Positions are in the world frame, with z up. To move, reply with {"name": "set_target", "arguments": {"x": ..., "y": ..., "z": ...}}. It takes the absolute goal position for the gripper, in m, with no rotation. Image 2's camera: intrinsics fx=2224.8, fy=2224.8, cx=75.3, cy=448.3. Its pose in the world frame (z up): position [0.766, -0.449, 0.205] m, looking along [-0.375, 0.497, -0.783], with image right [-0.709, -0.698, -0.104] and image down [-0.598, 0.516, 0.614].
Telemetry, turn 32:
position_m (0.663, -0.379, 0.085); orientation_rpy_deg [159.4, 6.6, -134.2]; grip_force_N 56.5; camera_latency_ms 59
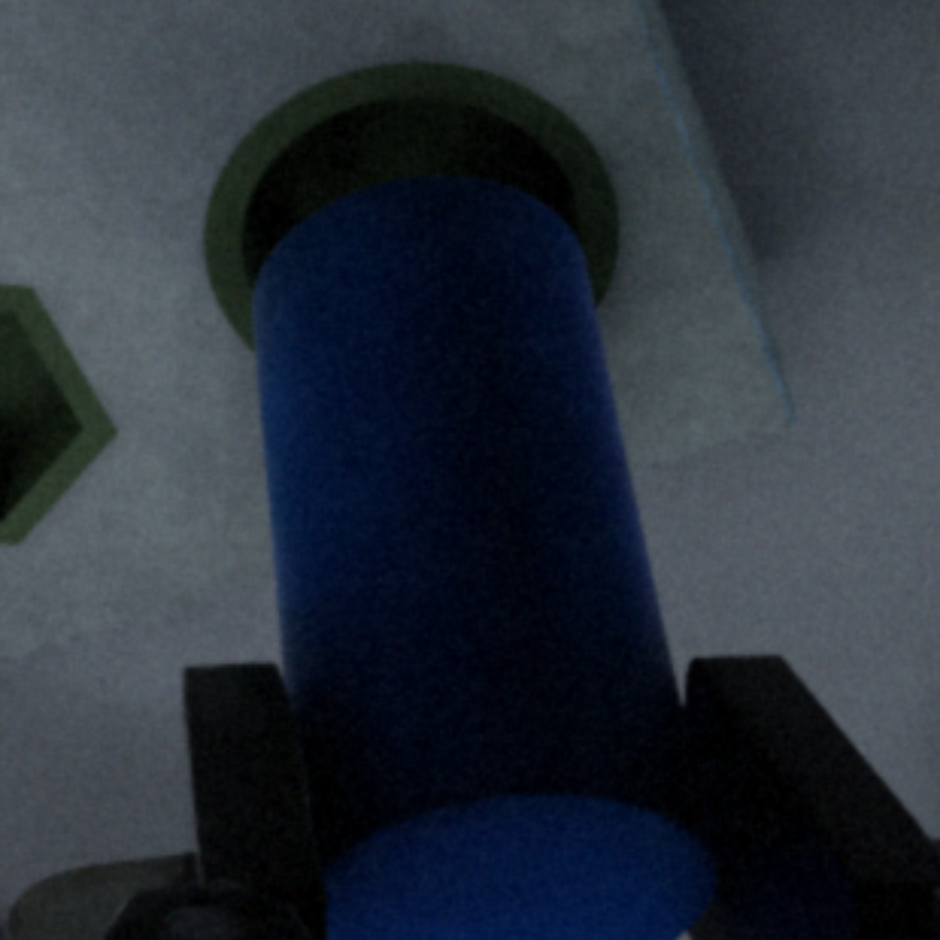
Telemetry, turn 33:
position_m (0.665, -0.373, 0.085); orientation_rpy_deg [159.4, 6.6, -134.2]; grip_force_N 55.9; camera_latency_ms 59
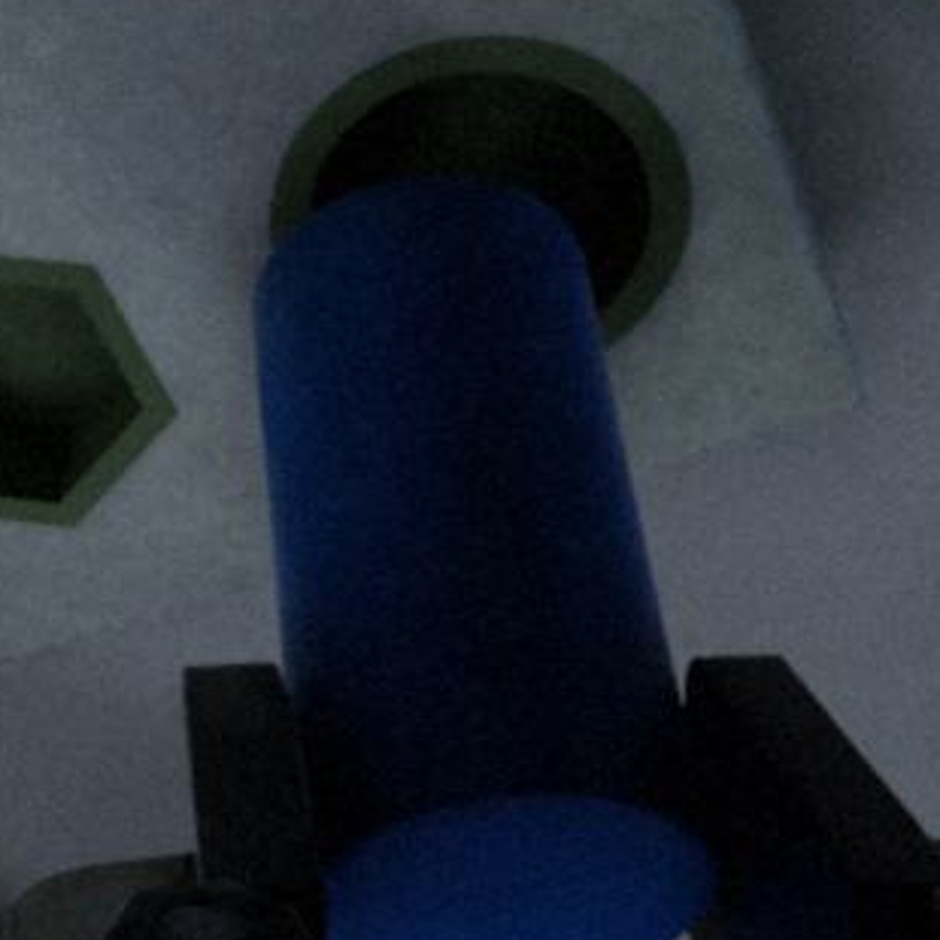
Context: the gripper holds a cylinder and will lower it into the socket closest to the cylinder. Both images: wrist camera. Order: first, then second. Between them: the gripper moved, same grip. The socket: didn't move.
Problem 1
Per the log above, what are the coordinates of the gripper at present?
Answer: (0.665, -0.373, 0.085)

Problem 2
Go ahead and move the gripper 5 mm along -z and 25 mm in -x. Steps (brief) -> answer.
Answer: Now at (0.665, -0.373, 0.085)
Move by (-0.025, 0.000, -0.005)
x: 0.665 - 0.025 = 0.640
y: -0.373 + 0.000 = -0.373
z: 0.085 - 0.005 = 0.080
Answer: {"name": "set_target", "arguments": {"x": 0.640, "y": -0.373, "z": 0.080}}

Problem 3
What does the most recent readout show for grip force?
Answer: 55.9 N
